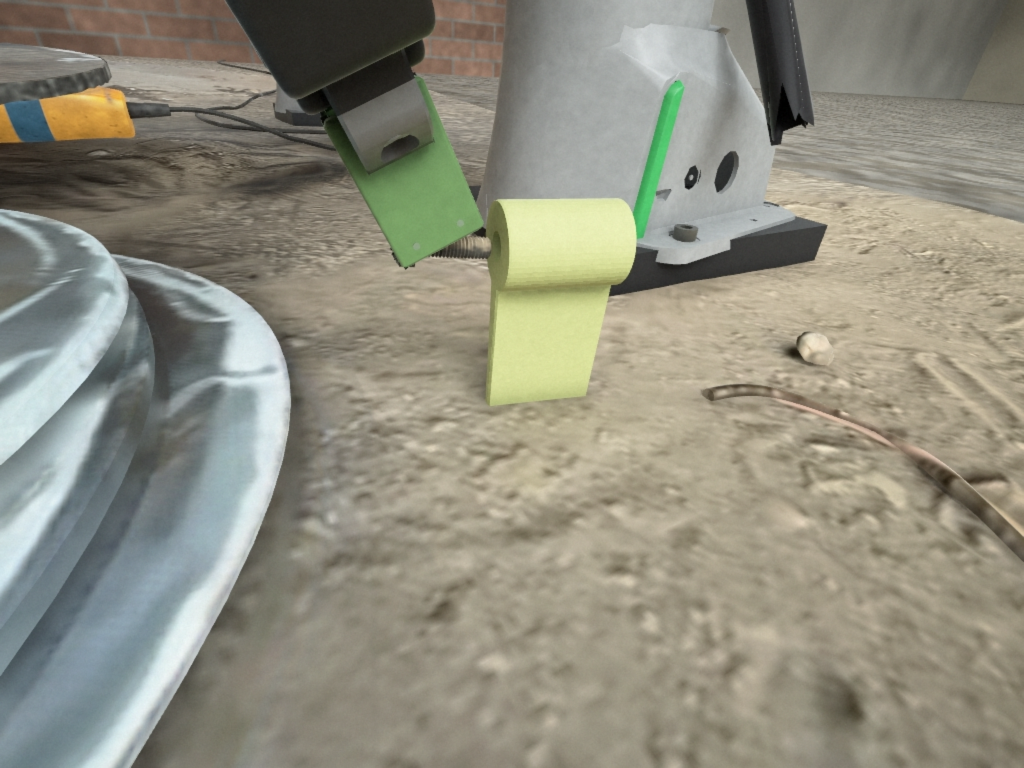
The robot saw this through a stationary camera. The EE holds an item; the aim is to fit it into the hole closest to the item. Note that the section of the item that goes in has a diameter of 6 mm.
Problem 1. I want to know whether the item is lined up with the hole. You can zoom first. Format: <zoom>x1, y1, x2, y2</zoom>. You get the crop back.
<zoom>430, 200, 530, 300</zoom>
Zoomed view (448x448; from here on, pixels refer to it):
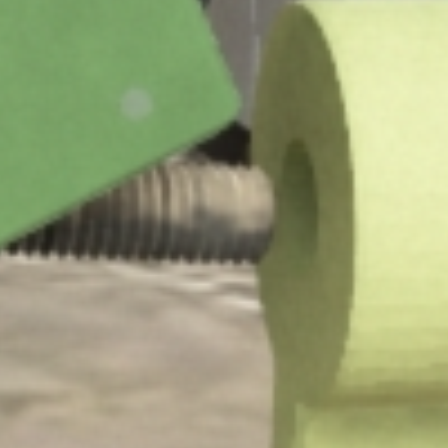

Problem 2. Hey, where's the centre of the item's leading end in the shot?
(263, 216)

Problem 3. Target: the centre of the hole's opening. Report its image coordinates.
(298, 209)

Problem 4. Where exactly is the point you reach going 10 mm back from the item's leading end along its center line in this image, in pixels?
(103, 209)

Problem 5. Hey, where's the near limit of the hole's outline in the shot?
(318, 208)

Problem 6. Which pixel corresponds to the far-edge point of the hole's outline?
(280, 210)

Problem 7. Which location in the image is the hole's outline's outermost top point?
(295, 136)

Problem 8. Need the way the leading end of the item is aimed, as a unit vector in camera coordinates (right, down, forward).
[0.94, -0.05, 0.33]

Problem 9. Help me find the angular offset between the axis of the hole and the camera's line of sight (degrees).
74 degrees

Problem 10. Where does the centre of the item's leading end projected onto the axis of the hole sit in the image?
(263, 210)

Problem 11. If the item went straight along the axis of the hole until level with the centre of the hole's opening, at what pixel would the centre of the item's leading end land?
(298, 215)

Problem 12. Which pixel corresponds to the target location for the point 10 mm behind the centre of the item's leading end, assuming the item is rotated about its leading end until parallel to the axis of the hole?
(102, 222)

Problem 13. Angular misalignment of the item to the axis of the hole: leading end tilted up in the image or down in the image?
down

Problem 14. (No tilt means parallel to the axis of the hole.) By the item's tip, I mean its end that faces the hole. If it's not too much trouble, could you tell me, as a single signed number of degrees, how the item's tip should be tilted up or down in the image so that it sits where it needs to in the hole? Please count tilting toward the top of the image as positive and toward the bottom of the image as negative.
+4°

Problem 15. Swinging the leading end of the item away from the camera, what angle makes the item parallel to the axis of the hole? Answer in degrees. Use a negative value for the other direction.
-2
